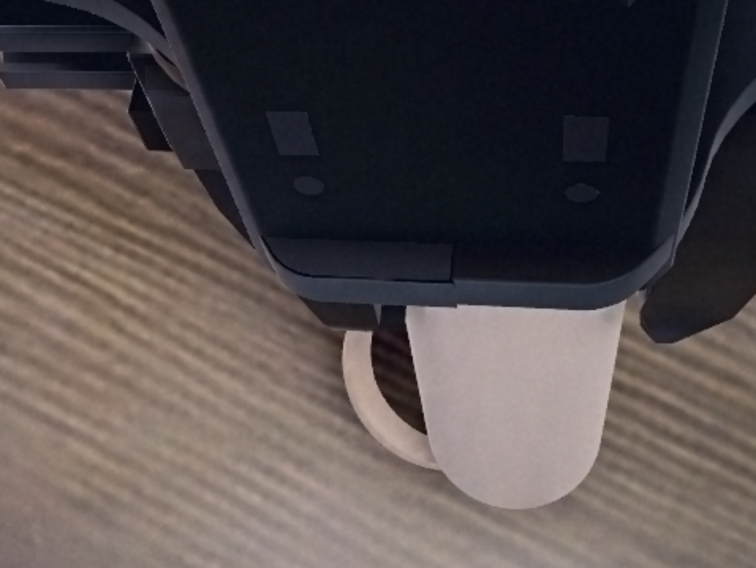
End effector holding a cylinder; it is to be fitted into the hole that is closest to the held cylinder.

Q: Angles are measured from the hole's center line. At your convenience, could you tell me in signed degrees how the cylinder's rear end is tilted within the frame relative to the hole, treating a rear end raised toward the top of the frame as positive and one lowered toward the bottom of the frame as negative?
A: +16°
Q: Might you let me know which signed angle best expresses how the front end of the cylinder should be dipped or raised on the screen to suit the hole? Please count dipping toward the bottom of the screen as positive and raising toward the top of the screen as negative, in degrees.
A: -16°
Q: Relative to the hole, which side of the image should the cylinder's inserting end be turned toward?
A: Left
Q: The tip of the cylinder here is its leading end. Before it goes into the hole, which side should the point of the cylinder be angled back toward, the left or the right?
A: It should be angled back toward the left.
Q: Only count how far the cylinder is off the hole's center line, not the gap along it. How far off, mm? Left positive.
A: -7.9 mm
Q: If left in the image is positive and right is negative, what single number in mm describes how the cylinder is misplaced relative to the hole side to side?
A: -7.9 mm
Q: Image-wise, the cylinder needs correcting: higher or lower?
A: Higher
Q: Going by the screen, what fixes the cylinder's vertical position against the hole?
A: Bring it higher
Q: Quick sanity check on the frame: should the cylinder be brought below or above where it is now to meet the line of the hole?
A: Above
